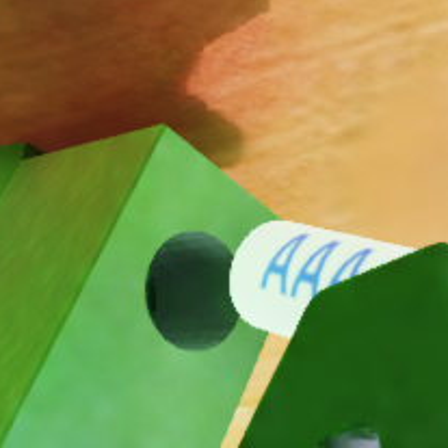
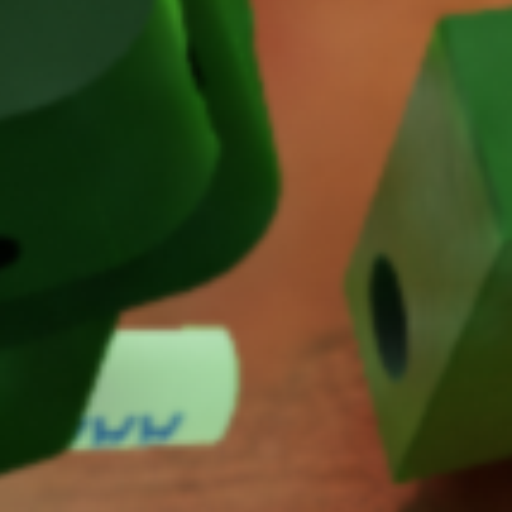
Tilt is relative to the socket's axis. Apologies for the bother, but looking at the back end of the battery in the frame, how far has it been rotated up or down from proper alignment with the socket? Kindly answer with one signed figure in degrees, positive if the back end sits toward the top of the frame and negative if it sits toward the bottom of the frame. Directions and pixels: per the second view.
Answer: +9.4°

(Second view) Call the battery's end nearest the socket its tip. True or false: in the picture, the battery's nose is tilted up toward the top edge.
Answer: False

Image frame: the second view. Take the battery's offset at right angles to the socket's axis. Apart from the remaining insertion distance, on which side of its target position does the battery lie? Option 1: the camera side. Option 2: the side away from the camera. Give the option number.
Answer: 1

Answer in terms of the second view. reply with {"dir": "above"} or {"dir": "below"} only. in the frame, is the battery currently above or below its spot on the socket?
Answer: {"dir": "below"}

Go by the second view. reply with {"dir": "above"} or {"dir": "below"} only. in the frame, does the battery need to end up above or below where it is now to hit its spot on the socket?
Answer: {"dir": "above"}

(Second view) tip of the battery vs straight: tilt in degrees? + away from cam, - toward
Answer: +9.6°

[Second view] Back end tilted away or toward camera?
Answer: toward

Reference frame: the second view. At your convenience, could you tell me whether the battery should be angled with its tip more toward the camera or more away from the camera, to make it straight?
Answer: Toward
